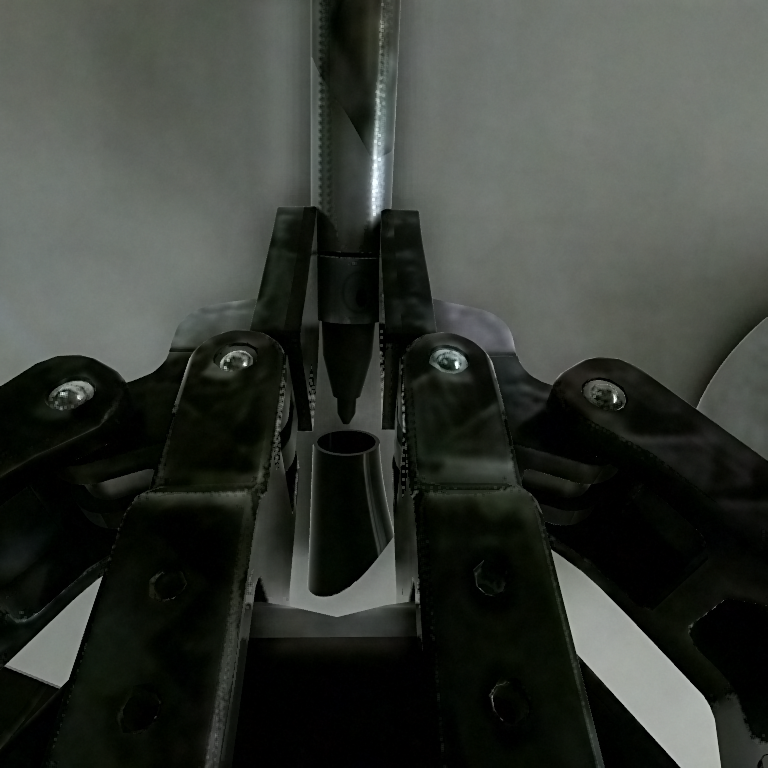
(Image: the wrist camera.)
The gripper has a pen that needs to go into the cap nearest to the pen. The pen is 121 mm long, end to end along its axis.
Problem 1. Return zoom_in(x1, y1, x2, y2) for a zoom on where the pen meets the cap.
zoom_in(260, 250, 530, 520)
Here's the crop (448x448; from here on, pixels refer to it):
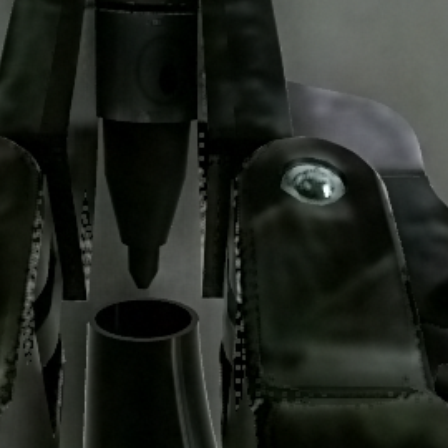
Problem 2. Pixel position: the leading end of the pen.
(142, 289)
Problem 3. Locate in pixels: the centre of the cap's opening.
(143, 318)
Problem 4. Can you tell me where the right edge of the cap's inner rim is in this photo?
(191, 318)
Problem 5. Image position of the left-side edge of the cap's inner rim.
(94, 318)
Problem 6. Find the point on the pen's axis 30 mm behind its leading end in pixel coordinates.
(148, 58)
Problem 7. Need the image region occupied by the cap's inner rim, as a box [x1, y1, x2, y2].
[94, 300, 191, 338]
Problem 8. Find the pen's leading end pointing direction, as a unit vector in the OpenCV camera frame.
[-0.04, 0.95, 0.31]
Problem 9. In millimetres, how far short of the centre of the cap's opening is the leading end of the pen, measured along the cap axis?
7.3 mm
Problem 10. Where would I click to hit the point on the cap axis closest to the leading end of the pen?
(143, 269)
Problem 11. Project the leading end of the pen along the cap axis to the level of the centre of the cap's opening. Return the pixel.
(142, 340)
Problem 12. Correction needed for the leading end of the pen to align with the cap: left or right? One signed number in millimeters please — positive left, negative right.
-0.1
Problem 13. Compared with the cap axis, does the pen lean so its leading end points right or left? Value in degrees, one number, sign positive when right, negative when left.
-1
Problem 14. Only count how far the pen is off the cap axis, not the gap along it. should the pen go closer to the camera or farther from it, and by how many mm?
farther from the camera, 7.5 mm
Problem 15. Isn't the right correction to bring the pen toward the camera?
No
